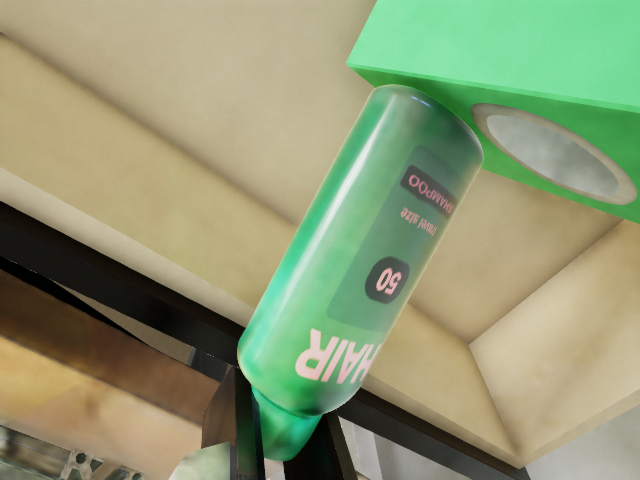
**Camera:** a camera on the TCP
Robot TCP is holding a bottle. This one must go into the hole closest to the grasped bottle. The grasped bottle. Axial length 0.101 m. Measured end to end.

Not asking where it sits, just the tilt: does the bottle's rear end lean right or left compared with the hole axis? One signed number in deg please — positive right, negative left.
2

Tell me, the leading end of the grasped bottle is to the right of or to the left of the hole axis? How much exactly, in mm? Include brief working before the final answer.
Leading end at (434, 119), hole at (552, 159)
Gap along the axis ≈ 3.3 mm
Pushed straight in, it lands at (441, 108)
Its miss has a component of 121.6 px left
Scale that way ≈ 4.03 px/mm
Offset = 121.6 / 4.03 = 30.2 mm
Answer: 30.2 mm left

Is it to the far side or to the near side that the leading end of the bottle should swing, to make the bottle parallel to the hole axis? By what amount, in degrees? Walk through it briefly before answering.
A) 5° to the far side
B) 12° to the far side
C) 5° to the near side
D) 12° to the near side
Leading end at (434, 119)
50 mm back along its center line: (346, 282)
If it were straight, that would be at (345, 278)
The difference has a component of 4.0 px to the near side
At about 0.94 px/mm, that's 4.0 / 0.94 = 4.3 mm
Its rear end leans asin(4.3 / 50) = 5° that way, so its leading end points to the far side
Answer: C
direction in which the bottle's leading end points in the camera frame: [0.47, -0.88, -0.09]
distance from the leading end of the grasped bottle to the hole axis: 30.2 mm
